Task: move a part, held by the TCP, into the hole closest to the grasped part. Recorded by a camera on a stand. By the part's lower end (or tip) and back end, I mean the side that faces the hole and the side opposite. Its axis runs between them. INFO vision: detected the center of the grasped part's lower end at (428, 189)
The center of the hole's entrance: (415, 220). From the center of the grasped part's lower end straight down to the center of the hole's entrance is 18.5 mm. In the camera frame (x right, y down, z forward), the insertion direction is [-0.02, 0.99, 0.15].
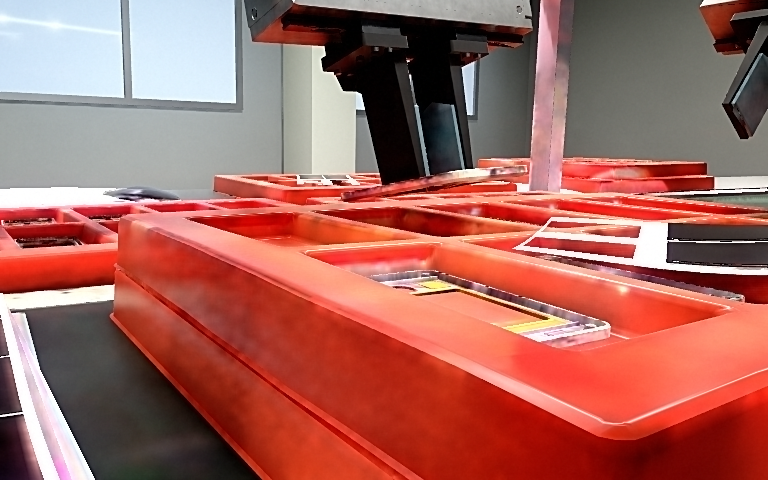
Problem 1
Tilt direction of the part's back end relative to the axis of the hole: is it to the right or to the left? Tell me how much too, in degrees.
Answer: Left, 9 degrees

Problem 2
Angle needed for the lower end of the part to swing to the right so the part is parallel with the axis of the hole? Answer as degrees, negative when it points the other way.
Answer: -9

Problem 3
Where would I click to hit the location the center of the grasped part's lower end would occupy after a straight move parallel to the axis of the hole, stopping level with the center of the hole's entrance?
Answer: (427, 225)

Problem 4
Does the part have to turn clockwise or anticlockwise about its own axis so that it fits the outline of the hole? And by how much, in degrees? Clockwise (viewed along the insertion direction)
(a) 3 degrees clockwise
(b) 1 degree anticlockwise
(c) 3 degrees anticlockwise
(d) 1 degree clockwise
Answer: a

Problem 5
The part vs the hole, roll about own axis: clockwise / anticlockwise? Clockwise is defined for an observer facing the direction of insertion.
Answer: Anticlockwise

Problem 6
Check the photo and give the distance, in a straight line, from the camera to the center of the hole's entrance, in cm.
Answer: 36.9 cm

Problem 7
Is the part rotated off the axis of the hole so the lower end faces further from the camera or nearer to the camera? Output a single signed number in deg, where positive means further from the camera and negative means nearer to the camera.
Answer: -6

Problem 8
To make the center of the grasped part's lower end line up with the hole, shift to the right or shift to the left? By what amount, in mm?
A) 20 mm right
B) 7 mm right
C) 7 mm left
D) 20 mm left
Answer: C

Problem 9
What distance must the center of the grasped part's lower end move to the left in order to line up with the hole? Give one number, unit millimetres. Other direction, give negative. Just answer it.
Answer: 7

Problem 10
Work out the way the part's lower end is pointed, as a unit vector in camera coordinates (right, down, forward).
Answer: [0.13, 0.99, 0.03]

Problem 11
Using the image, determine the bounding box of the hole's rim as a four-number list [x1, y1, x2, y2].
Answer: [309, 206, 543, 239]

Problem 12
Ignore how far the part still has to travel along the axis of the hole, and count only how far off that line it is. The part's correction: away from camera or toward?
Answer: Away from the camera.

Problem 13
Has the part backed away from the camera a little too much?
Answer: No
